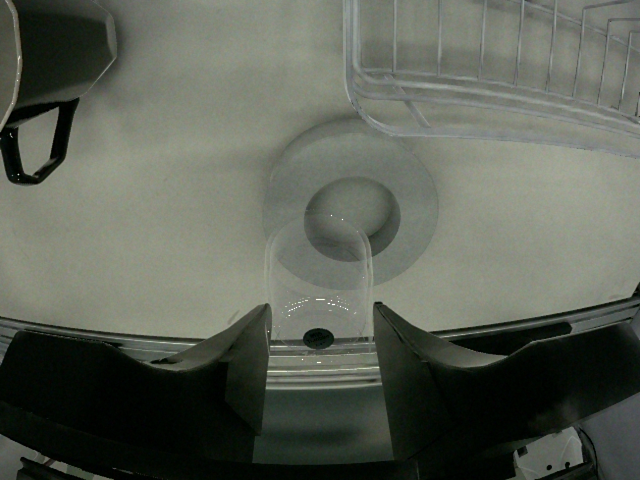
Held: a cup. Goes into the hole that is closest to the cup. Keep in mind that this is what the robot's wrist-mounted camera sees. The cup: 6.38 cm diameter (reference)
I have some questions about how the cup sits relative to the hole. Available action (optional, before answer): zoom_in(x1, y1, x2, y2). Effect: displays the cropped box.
zoom_in(210, 160, 490, 440)
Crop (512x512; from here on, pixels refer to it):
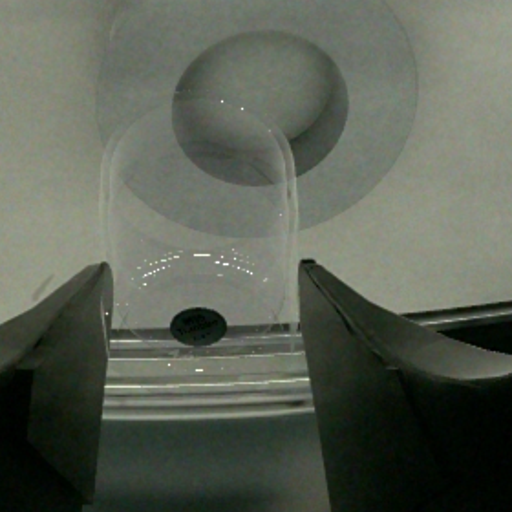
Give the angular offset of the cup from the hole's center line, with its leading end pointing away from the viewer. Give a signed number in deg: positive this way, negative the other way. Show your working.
If it were straight, the cup would be seen about 36° from end-on
It's seen about 32° from end-on
Its rear end leans 36 - 32 = 4° toward the viewer, so its leading end points away from the viewer
=> 4
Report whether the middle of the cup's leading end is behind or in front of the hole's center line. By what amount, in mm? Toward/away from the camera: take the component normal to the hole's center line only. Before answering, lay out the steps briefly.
Leading end at (197, 179), hole at (261, 113)
Gap along the axis ≈ 28.1 mm
Pushed straight in, it lands at (196, 135)
Its miss has a component of 12.7 px away from the viewer
Scale that way ≈ 2.36 px/mm
Offset = 12.7 / 2.36 = 5.4 mm
=> 5.4 mm behind
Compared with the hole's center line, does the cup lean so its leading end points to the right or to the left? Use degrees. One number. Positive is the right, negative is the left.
0
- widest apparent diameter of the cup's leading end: 194 px
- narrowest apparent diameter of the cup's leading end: 165 px
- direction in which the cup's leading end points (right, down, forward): [-0.01, -0.48, 0.88]
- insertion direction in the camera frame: [-0.03, -0.54, 0.84]
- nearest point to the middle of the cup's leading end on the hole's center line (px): (270, 156)
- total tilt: 4°
